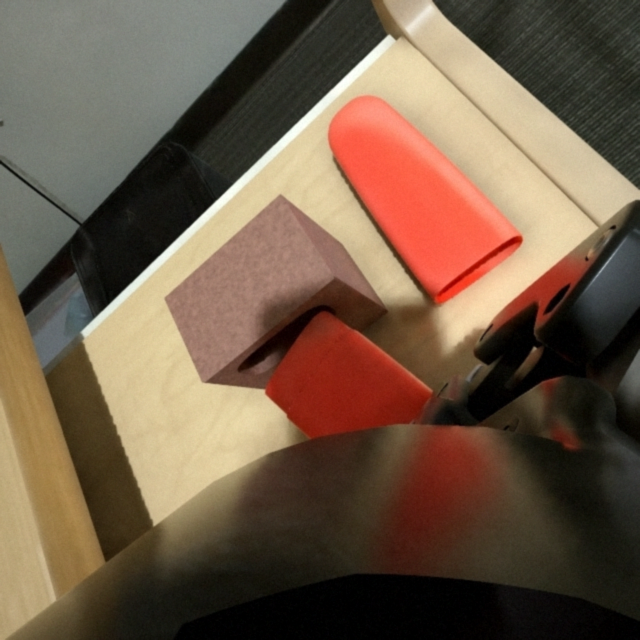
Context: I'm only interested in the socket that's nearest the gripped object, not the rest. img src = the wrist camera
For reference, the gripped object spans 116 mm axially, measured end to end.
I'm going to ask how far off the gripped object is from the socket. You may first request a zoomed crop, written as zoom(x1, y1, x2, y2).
zoom(140, 290, 440, 590)
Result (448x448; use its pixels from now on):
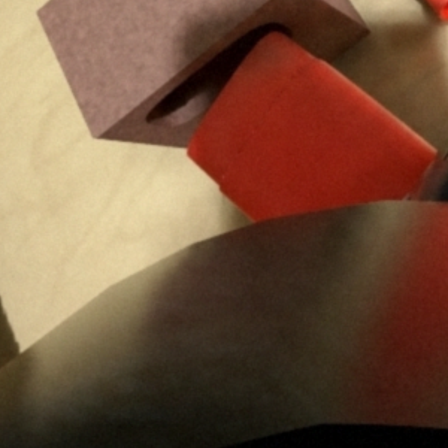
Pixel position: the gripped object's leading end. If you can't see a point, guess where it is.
x=236, y=95
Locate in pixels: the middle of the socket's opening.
x=219, y=77
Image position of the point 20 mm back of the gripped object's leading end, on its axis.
x=291, y=142
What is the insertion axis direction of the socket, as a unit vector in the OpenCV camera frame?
[-0.48, -0.78, 0.41]
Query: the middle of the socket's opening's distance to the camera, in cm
19.3 cm
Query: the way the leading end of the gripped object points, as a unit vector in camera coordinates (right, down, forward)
[-0.72, -0.56, 0.41]
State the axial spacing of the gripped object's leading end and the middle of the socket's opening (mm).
6.8
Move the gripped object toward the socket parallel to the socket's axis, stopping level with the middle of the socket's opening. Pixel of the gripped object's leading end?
x=224, y=74
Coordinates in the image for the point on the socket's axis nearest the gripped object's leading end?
x=231, y=98
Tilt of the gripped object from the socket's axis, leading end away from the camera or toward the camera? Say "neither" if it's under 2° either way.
away
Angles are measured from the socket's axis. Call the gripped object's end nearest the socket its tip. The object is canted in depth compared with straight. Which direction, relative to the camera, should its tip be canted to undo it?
Toward the camera
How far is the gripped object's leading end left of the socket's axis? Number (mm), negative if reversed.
-1.5
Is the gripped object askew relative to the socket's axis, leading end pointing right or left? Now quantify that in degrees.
18° left
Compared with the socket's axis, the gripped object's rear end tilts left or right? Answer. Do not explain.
right
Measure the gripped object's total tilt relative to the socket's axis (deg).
19
